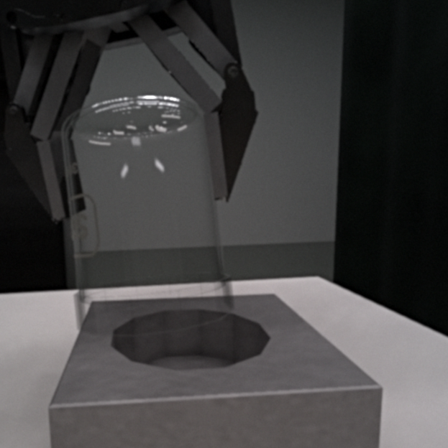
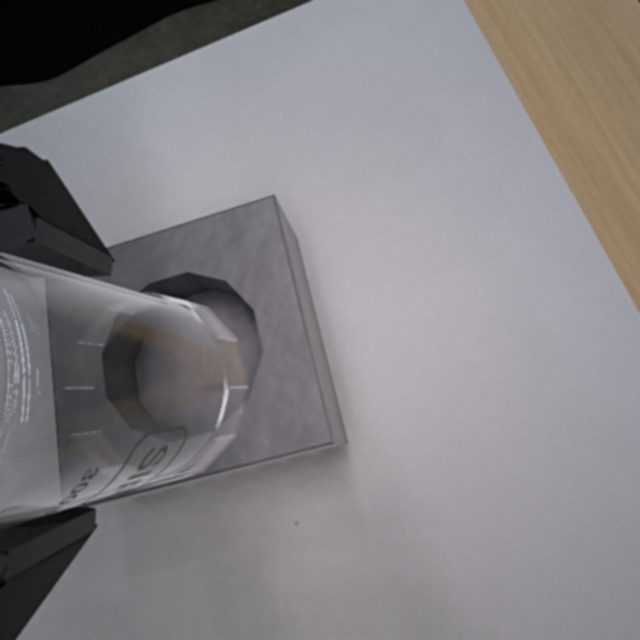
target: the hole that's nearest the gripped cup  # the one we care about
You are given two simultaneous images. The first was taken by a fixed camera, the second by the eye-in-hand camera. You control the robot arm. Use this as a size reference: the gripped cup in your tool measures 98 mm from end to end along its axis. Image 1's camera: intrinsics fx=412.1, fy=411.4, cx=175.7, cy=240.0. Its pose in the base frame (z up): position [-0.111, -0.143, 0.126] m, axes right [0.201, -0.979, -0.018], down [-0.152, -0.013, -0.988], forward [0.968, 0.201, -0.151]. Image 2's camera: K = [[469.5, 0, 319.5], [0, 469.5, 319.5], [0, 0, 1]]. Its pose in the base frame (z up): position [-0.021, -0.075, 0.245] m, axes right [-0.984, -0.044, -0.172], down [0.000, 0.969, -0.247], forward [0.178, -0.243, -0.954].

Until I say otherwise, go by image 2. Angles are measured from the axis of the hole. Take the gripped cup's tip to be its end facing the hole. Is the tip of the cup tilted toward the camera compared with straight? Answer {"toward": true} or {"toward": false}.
{"toward": true}
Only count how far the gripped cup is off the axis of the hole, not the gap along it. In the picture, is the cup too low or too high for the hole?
It's too low in the picture.
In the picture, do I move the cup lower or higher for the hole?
Move it higher in the picture.
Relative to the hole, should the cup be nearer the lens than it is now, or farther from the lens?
Farther
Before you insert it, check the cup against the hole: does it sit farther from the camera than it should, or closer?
Closer
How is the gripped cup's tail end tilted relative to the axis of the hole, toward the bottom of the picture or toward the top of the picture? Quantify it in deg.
down, 8°
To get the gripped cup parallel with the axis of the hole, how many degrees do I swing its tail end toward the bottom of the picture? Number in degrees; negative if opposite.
-8
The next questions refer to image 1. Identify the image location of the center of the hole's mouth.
(189, 333)
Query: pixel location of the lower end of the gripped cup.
(156, 316)
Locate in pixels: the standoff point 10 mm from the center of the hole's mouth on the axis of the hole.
(189, 314)
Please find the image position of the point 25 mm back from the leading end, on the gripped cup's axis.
(151, 265)
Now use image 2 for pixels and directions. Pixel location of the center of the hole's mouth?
(179, 353)
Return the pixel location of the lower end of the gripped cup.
(166, 387)
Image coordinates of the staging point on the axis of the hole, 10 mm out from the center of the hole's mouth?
(168, 349)
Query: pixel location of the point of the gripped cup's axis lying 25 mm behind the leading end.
(126, 387)
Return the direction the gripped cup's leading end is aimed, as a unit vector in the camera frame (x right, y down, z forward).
[0.29, 0.13, 0.95]
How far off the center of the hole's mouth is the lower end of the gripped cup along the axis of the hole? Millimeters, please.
8 mm
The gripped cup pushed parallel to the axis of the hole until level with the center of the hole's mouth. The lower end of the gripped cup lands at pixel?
(175, 389)
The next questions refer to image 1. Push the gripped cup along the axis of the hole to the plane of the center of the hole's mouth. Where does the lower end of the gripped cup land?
(157, 332)
